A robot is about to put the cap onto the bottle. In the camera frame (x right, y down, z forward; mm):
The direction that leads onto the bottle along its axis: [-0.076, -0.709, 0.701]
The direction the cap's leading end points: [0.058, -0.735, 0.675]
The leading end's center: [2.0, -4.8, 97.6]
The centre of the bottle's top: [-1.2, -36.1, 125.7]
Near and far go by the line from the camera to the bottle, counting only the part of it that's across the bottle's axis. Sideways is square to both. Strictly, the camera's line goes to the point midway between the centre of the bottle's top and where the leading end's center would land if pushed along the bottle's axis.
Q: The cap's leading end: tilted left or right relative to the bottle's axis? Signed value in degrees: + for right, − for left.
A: +7.8

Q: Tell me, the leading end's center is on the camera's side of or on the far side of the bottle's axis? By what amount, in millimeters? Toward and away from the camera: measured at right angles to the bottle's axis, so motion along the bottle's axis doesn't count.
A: far side, 2.0 mm

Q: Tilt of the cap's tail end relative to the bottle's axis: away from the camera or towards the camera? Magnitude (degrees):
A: away, 1.2 deg
